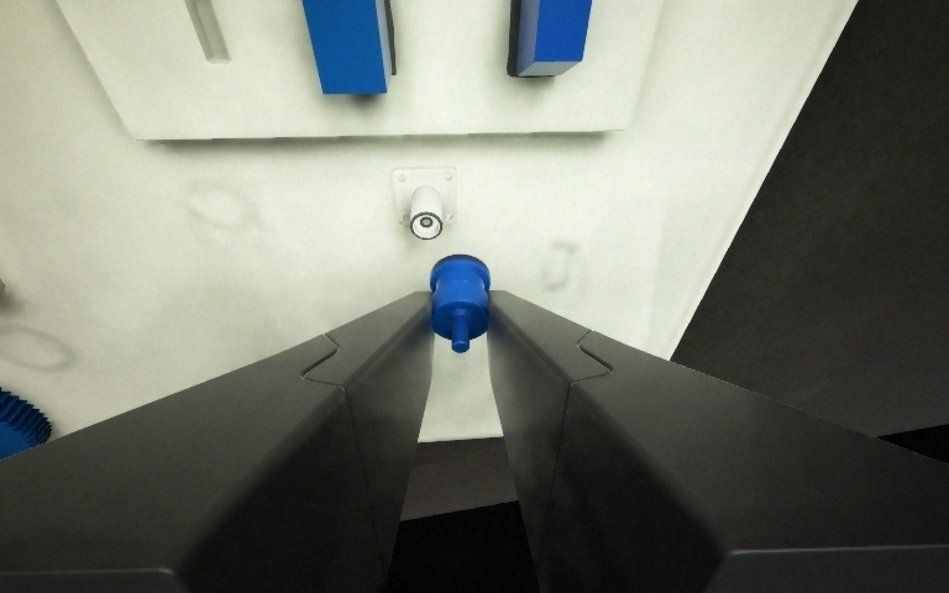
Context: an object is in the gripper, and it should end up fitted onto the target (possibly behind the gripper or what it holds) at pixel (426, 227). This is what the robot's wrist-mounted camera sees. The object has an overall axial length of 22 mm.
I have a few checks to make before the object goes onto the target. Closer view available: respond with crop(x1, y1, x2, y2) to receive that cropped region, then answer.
crop(380, 140, 570, 330)
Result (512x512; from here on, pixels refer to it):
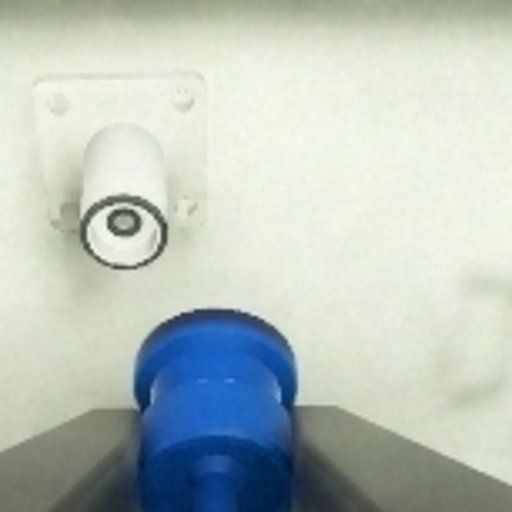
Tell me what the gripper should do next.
Swing the object's back end 3 degrees right, pivoting on its leading end. Move the object 8 mm left and 5 mm toward the camera. Then push it straight on.
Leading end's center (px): x=215, y=368
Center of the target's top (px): x=124, y=235
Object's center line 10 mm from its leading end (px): x=216, y=447
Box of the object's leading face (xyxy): [134, 304, 296, 426]
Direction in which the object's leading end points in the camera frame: [-0.03, -0.68, 0.73]
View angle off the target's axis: 33 degrees
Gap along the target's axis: 15 mm
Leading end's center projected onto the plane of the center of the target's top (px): x=206, y=272
